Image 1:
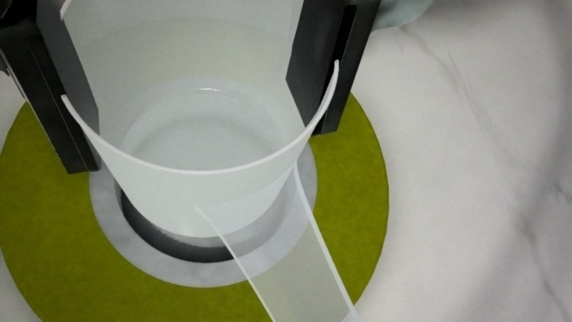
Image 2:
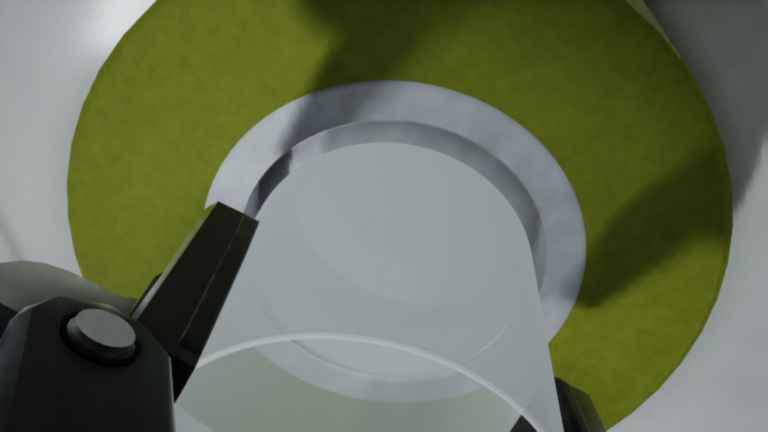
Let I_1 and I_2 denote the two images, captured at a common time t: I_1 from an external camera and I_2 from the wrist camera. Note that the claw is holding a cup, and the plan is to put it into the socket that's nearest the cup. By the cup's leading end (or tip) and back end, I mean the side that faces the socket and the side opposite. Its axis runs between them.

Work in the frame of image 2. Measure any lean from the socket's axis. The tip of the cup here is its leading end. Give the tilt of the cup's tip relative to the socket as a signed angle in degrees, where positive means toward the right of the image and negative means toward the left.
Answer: +2°
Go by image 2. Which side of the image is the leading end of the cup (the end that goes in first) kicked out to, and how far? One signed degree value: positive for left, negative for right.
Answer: -2°
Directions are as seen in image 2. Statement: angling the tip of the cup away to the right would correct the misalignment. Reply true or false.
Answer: false
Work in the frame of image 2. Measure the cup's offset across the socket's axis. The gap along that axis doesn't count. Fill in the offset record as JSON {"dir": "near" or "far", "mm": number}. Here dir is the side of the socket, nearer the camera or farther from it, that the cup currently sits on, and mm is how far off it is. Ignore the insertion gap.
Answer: {"dir": "near", "mm": 2.3}
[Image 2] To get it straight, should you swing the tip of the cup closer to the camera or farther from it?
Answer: closer
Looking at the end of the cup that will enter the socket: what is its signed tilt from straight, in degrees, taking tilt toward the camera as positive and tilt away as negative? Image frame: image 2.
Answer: -2°
